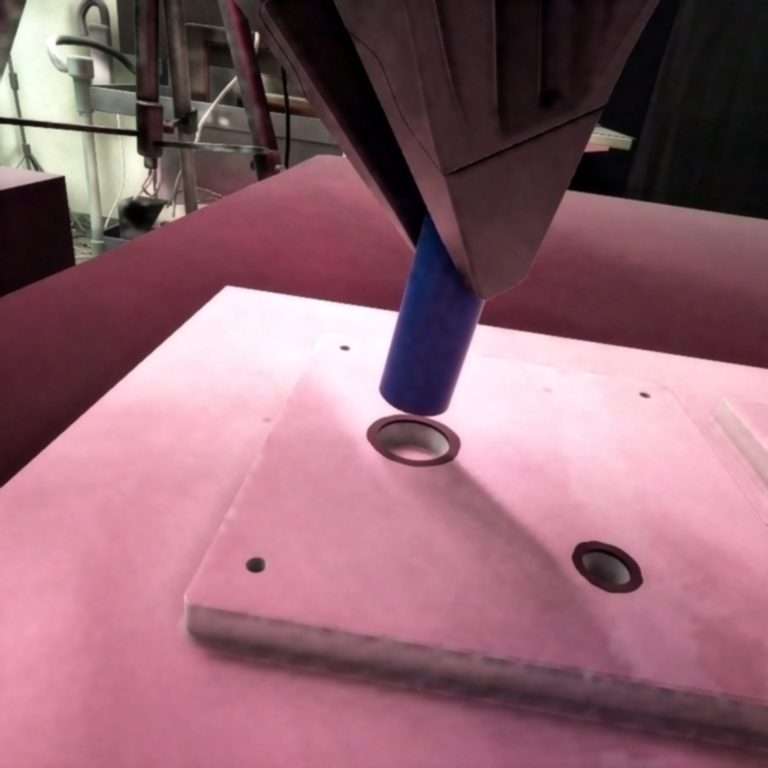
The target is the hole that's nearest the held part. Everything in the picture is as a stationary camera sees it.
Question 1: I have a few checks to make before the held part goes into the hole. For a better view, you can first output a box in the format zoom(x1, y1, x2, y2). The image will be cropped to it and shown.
zoom(250, 220, 580, 550)
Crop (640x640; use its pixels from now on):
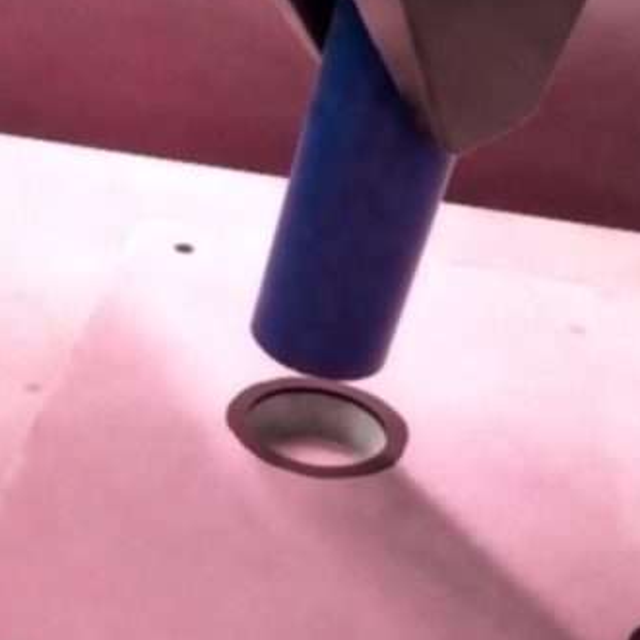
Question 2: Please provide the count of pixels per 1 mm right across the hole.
8.3
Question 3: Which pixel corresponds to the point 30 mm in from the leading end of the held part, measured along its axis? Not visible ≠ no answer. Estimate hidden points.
(393, 97)
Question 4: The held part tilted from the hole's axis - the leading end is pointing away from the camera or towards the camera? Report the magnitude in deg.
away, 1 deg
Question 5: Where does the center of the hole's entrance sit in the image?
(317, 424)
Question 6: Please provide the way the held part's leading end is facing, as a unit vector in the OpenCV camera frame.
[-0.23, 0.84, 0.49]
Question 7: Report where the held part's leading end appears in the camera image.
(317, 343)
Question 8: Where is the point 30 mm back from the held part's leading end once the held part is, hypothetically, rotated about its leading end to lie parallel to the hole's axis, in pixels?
(360, 88)
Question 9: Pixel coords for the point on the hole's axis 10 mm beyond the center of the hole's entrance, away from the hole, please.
(329, 352)
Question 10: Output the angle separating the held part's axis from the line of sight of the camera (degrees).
60 deg
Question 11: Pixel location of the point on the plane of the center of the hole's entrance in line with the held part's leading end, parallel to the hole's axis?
(302, 431)
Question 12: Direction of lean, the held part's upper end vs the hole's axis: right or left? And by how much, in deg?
right, 7 deg
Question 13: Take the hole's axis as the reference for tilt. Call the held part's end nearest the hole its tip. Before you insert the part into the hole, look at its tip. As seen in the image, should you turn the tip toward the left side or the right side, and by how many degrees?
The right side, 7 degrees
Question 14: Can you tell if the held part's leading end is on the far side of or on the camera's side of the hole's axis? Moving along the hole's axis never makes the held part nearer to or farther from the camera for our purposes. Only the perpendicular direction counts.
camera's side
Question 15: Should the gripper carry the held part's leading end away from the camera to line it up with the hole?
yes
